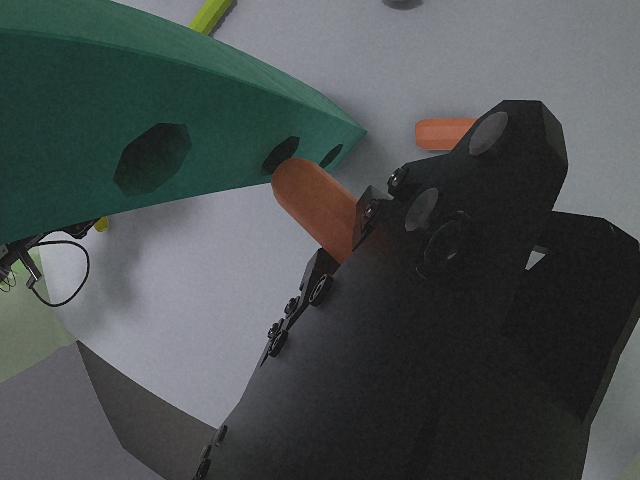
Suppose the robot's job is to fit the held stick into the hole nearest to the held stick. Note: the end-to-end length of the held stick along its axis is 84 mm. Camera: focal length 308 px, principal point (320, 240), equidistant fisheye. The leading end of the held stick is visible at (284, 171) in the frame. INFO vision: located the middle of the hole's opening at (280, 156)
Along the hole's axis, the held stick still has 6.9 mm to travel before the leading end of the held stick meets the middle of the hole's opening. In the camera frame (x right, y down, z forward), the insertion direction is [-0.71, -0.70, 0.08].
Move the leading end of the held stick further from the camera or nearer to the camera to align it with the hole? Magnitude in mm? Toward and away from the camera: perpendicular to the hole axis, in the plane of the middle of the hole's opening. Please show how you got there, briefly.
Leading end at (284, 171), hole at (280, 156)
Gap along the axis ≈ 6.9 mm
Pushed straight in, it lands at (272, 160)
Its miss has a component of 3.5 px nearer to the camera
Scale that way ≈ 0.93 px/mm
Offset = 3.5 / 0.93 = 3.8 mm
Final answer: further, 3.8 mm
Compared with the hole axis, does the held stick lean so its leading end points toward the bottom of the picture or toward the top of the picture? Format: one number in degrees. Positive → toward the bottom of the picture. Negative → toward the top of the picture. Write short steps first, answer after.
Leading end at (284, 171)
30 mm back along its center line: (342, 225)
If it were straight, that would be at (343, 228)
The difference has a component of 2.1 px toward the top of the picture
At about 2.89 px/mm, that's 2.1 / 2.89 = 0.7 mm
Its back end leans asin(0.7 / 30) = 1° that way, so its leading end points toward the bottom of the picture
Final answer: 1
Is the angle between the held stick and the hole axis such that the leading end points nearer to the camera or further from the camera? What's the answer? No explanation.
further
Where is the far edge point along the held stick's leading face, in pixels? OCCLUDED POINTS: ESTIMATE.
(292, 178)
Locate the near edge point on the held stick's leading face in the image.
(276, 164)
